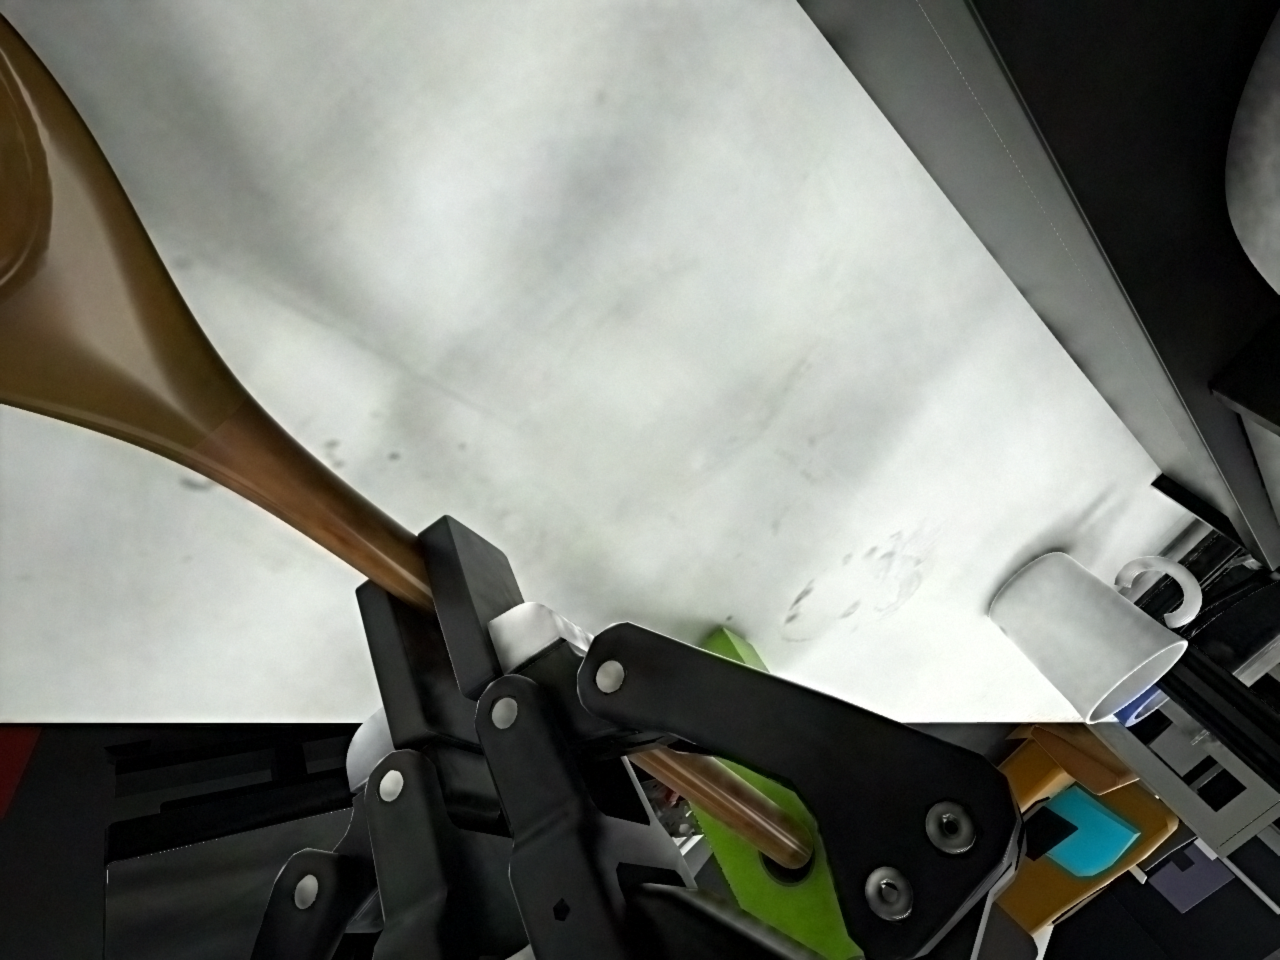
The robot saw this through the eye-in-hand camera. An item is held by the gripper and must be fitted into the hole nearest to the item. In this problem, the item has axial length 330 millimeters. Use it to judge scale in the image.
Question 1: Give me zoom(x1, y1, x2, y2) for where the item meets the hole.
zoom(690, 790, 860, 960)
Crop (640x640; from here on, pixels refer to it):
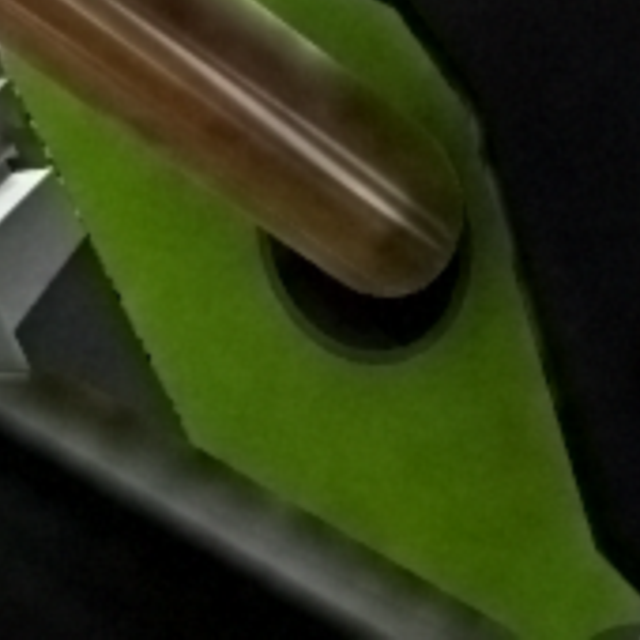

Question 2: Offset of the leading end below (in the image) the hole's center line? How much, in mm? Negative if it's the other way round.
-2.4

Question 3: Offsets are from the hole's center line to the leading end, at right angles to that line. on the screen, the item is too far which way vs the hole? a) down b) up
b
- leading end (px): (390, 209)
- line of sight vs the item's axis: 24°
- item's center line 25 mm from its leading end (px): (291, 136)
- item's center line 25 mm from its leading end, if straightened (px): (288, 196)
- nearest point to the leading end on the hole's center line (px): (345, 231)

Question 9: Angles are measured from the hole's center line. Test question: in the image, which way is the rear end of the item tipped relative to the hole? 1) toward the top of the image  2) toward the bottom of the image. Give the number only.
1

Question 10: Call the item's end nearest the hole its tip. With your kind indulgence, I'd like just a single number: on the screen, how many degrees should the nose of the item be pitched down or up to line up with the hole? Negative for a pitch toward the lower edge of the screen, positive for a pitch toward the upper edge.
+12°
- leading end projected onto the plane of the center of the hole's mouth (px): (406, 211)
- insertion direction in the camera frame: [0.52, 0.41, 0.75]
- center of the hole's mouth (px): (362, 233)

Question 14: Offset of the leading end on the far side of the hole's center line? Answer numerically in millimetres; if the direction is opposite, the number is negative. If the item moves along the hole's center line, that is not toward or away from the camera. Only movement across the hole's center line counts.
-4.6

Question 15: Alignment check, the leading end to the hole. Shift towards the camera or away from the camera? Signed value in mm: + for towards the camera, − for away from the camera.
-4.6
